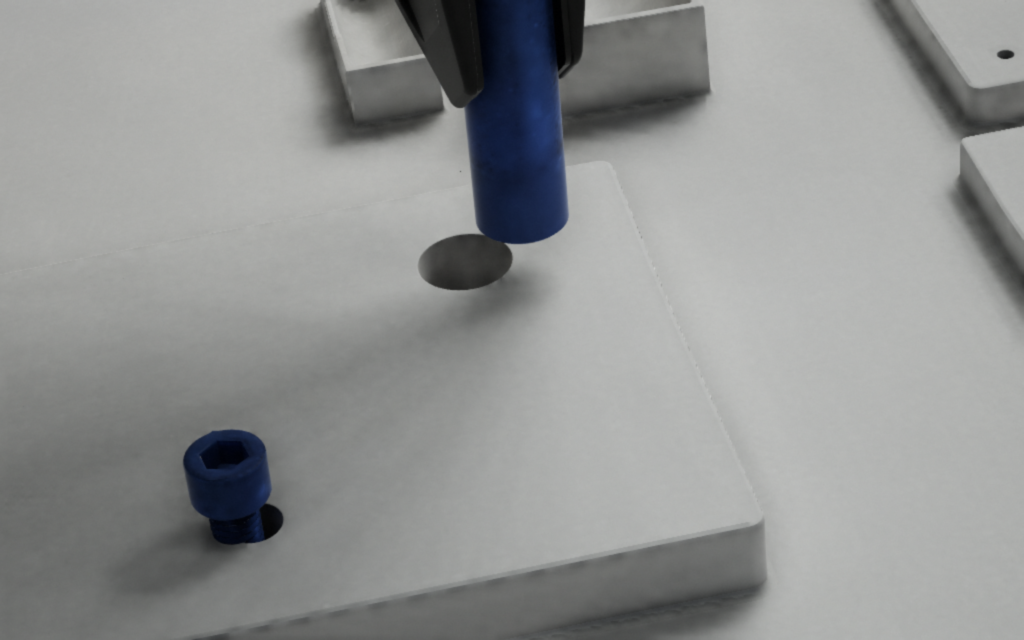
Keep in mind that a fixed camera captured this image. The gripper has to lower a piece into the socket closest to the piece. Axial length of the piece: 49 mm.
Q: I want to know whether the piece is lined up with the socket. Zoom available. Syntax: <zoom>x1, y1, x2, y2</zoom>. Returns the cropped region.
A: <zoom>390, 0, 790, 400</zoom>
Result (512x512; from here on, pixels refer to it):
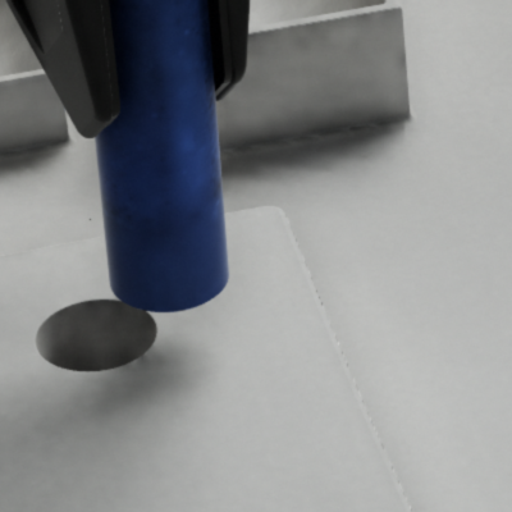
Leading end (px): [169, 281]
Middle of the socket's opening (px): [95, 334]
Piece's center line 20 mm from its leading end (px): [158, 154]
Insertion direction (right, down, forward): [0.10, 0.80, 0.59]
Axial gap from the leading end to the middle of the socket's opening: 10 mm
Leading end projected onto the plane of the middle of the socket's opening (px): [176, 340]
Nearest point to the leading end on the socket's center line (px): [88, 276]
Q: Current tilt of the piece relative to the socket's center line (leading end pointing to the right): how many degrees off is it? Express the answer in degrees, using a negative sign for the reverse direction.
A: -1
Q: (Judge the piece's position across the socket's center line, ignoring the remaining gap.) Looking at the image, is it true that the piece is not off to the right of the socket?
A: No
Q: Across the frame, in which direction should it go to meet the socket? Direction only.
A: left
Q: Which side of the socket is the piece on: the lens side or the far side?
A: the lens side
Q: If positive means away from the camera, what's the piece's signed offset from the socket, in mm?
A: -4 mm
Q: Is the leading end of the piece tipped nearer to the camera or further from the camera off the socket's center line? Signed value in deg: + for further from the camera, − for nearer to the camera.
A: 0
